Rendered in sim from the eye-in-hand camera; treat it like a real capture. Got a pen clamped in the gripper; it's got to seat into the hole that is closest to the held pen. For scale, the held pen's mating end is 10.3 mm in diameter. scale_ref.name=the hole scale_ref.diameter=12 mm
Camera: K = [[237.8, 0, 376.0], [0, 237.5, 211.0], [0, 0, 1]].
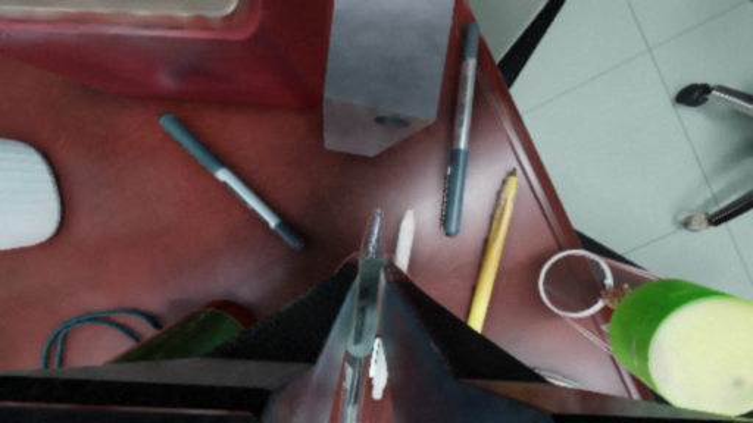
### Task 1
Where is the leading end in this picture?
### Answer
(378, 208)

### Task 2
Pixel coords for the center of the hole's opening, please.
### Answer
(391, 122)

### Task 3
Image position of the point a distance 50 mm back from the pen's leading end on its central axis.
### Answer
(361, 334)

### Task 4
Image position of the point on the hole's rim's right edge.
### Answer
(409, 124)

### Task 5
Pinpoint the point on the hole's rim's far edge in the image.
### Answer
(391, 127)

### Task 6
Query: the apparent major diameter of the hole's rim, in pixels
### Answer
36 px

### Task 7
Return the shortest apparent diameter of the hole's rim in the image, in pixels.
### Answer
11 px

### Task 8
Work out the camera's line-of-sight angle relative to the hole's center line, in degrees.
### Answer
74.1°

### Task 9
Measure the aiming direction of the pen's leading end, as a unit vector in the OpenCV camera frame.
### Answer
[0.13, -0.97, -0.19]

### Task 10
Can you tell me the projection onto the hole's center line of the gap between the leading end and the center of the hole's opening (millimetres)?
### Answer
29.2 mm

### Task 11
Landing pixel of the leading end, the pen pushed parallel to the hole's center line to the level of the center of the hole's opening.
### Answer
(390, 122)

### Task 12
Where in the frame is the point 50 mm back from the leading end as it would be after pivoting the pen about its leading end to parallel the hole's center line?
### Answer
(359, 344)

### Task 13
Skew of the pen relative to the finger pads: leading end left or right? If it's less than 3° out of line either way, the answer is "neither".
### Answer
neither

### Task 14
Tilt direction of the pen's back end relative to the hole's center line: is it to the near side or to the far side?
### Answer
Far side

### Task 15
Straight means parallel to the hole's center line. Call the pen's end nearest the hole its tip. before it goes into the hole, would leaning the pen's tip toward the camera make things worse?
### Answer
yes
